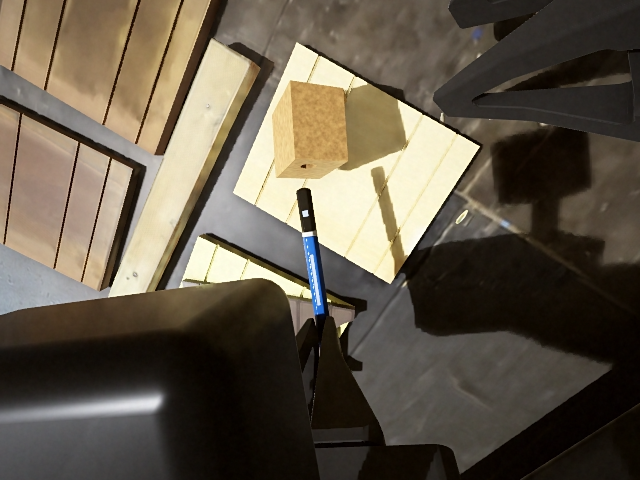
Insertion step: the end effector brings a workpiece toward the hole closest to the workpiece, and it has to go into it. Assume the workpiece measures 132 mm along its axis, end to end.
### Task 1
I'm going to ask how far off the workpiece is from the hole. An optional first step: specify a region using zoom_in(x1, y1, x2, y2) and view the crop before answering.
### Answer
zoom_in(240, 140, 350, 250)
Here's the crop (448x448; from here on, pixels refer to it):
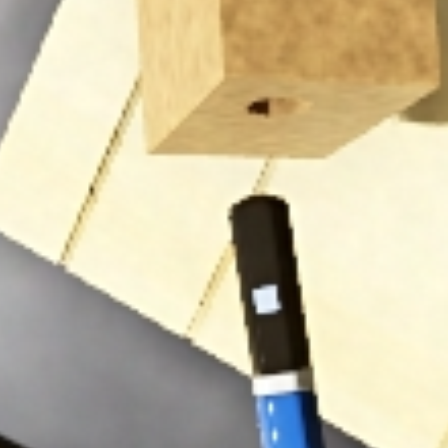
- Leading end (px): (256, 195)
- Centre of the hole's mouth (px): (278, 107)
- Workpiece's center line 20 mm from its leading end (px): (279, 349)
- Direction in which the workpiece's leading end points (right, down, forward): [-0.15, -0.99, -0.07]
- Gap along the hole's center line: 11.6 mm
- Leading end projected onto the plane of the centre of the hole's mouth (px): (250, 106)
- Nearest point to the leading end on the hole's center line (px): (284, 195)
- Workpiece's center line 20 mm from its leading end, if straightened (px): (265, 350)

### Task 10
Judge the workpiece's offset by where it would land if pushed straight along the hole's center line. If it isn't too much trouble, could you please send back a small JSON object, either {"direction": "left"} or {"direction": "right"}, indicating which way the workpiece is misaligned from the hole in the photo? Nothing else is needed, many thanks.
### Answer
{"direction": "left"}

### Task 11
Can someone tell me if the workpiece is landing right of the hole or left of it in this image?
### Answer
It's landing left of it.
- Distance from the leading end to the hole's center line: 3.8 mm
